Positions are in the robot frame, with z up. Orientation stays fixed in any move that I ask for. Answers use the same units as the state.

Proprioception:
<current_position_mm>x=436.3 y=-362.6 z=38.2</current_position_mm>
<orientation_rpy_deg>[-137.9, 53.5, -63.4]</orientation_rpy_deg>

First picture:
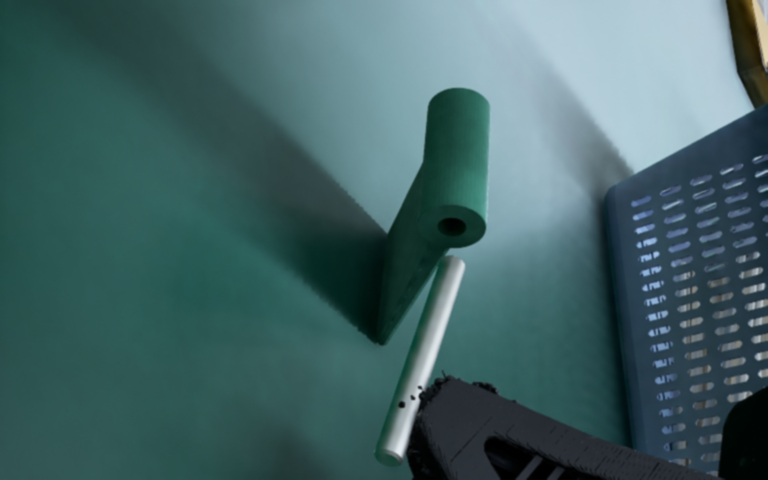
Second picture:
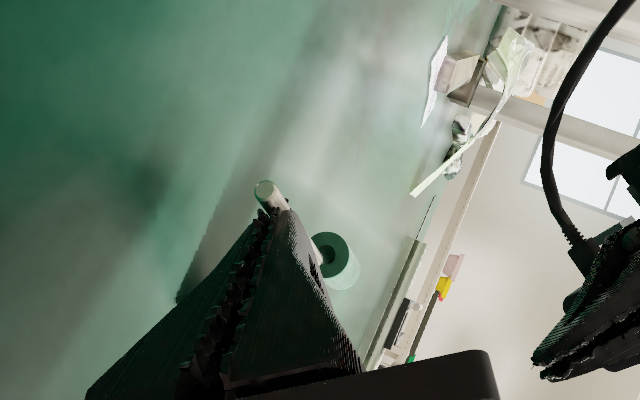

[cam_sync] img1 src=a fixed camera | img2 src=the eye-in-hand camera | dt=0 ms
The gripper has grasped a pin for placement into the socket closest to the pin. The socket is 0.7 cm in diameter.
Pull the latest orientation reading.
[-137.9, 53.5, -63.4]
